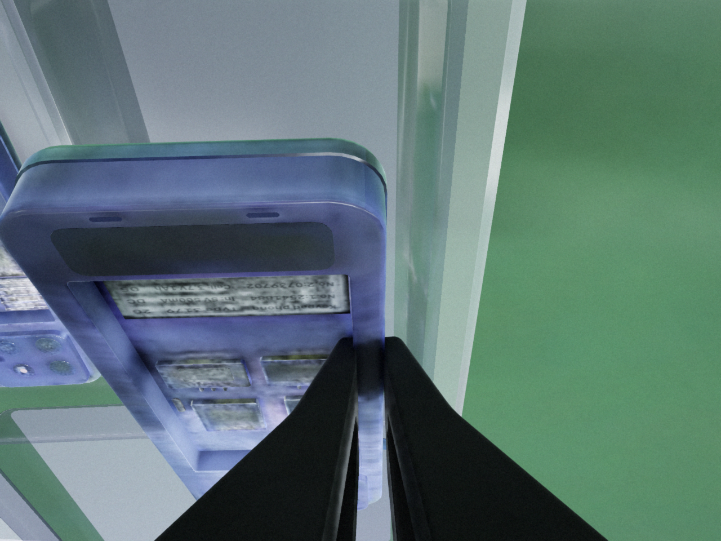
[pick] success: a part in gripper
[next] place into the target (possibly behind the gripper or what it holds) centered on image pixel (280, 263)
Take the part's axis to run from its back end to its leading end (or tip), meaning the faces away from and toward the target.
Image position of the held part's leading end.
(273, 360)

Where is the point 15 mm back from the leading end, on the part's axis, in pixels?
(268, 422)

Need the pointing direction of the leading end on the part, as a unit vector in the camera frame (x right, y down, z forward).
[-0.02, -0.78, 0.62]

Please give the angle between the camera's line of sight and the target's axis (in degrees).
42°

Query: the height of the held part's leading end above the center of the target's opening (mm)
34.5 mm

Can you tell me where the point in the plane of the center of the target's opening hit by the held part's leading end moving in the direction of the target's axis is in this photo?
(283, 260)

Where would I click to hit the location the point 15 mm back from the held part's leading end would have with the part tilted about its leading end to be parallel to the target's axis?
(268, 416)

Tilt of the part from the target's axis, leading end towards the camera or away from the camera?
towards

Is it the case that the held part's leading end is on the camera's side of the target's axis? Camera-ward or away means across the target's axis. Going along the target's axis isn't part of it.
yes

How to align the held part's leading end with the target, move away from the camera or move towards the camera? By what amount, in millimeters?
away, 1.2 mm

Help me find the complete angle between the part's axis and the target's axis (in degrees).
9°
